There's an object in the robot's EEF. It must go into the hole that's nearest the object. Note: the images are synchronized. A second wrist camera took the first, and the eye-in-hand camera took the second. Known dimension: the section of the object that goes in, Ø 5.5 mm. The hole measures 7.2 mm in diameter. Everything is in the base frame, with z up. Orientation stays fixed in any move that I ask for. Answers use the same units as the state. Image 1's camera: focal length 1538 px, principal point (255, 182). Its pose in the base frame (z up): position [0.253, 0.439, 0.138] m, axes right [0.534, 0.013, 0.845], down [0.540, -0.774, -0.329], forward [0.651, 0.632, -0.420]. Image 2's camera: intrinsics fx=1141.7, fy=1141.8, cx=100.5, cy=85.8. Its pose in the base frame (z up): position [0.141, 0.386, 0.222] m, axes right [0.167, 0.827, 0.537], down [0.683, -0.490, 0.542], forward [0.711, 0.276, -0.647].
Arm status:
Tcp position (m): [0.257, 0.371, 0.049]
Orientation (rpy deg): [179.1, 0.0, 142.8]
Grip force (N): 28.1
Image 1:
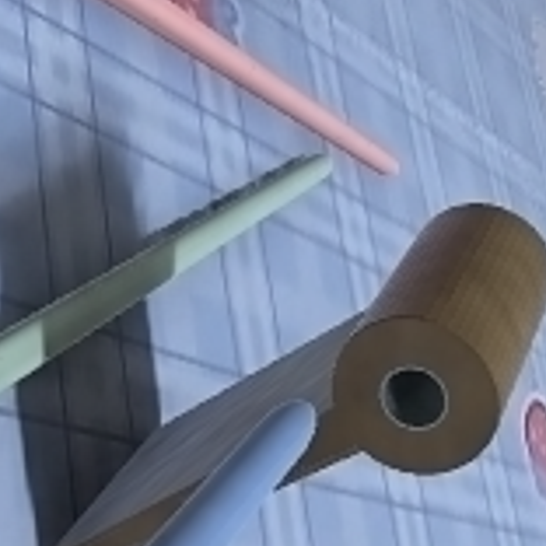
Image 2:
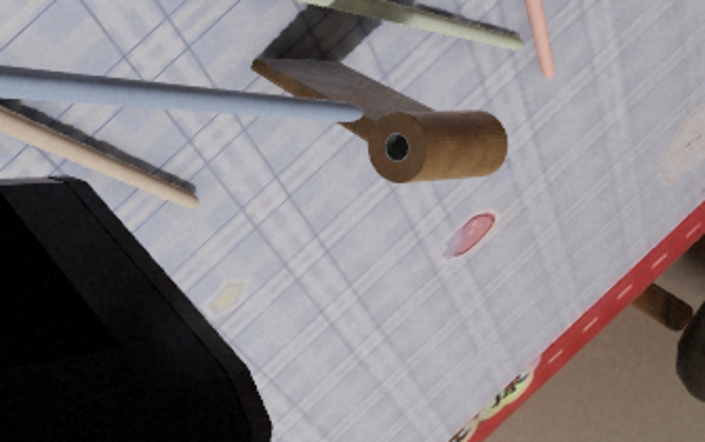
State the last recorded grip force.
28.1 N
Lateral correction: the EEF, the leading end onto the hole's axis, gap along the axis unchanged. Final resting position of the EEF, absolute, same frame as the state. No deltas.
[0.264, 0.366, 0.052]
